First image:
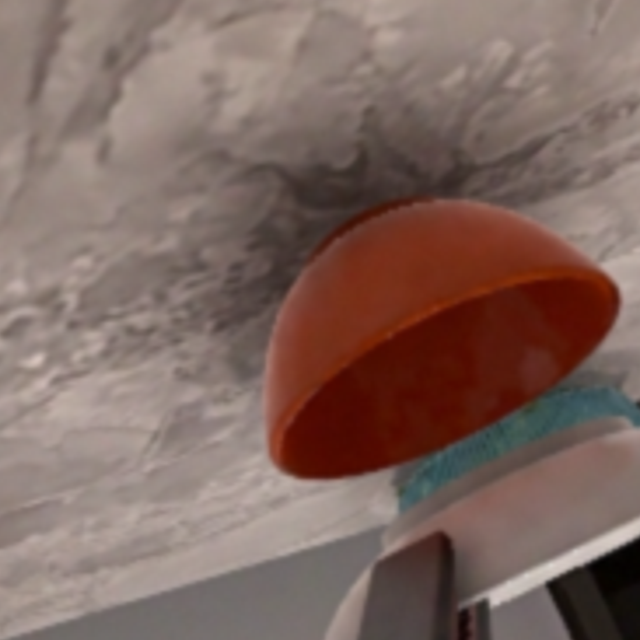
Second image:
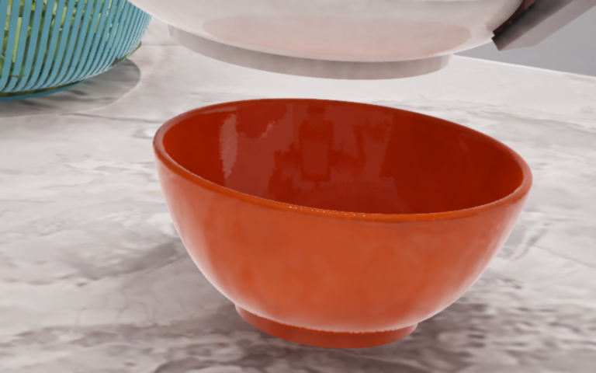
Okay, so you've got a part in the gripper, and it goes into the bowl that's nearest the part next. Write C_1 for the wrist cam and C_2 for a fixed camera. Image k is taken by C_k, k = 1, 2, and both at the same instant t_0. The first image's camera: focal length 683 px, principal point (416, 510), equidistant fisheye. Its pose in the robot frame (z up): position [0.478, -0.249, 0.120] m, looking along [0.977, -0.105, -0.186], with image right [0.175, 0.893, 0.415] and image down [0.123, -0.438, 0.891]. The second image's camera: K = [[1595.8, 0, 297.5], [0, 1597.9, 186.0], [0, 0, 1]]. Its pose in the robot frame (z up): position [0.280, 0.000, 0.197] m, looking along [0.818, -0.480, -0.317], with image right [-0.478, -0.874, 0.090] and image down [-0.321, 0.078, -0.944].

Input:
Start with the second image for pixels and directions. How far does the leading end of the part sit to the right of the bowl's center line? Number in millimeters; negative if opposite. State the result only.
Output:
-13.3
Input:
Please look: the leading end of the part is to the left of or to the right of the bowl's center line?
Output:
Left
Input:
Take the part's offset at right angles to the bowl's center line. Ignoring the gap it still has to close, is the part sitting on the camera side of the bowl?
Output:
No
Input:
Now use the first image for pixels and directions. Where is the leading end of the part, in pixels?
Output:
(507, 483)
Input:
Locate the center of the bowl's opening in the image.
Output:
(453, 390)
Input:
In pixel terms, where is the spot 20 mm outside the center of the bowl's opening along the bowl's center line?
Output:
(483, 449)
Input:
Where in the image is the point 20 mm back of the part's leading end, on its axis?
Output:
(534, 540)
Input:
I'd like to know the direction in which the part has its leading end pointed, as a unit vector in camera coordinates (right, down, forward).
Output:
[-0.41, -0.89, 0.19]
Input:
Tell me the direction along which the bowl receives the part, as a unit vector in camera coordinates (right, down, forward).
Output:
[-0.41, -0.89, 0.19]
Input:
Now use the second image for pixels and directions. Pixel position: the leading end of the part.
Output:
(310, 41)
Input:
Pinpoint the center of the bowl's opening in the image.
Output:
(343, 151)
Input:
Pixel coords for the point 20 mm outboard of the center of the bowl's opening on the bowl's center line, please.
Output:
(349, 87)
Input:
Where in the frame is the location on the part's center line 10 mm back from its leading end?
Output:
(313, 9)
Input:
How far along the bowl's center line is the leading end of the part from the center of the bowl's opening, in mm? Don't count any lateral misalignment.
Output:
28.7 mm
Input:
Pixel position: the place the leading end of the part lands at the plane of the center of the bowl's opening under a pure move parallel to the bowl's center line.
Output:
(301, 130)
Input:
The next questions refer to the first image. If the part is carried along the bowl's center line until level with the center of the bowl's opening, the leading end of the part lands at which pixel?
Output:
(468, 406)
